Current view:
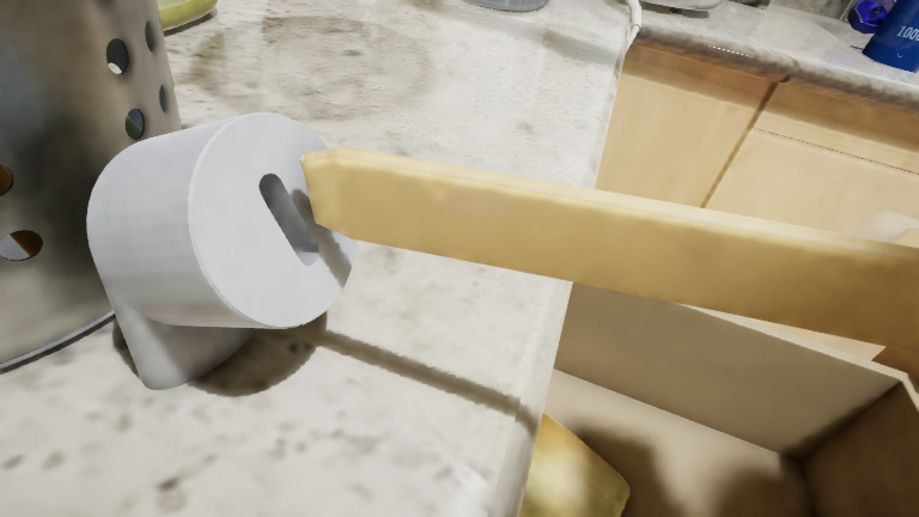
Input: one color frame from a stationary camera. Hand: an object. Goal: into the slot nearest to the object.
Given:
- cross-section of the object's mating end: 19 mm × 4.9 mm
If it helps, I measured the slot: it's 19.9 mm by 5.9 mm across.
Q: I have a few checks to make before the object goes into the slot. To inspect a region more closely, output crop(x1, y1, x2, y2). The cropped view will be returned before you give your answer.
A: crop(190, 0, 650, 460)
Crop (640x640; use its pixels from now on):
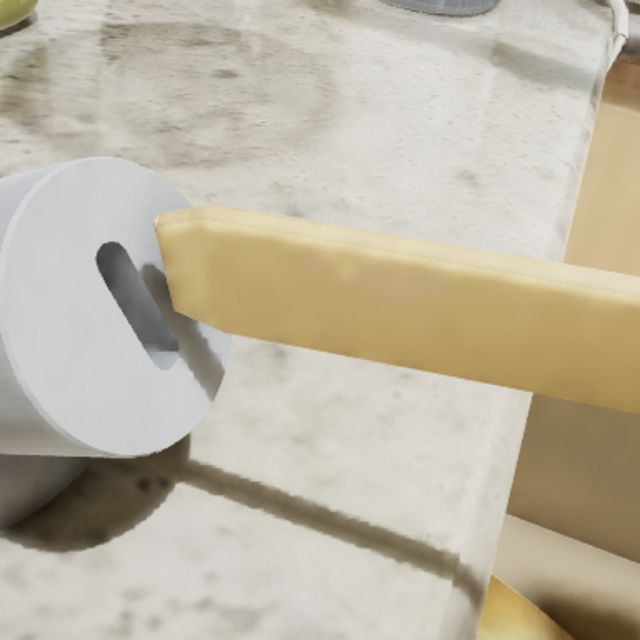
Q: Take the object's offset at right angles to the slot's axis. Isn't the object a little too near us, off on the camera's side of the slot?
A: No
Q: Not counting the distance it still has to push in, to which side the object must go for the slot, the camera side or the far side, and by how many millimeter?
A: To the camera side, 1.5 mm.
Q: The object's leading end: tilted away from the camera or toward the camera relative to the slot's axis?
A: toward
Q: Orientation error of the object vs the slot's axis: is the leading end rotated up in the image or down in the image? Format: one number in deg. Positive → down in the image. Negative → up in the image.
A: -16
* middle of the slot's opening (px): (140, 308)
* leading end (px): (166, 262)
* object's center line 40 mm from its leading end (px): (456, 316)
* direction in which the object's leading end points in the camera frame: [-0.94, -0.20, 0.26]
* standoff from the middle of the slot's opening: 4.7 mm
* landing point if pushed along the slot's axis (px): (140, 265)
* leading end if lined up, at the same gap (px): (165, 305)
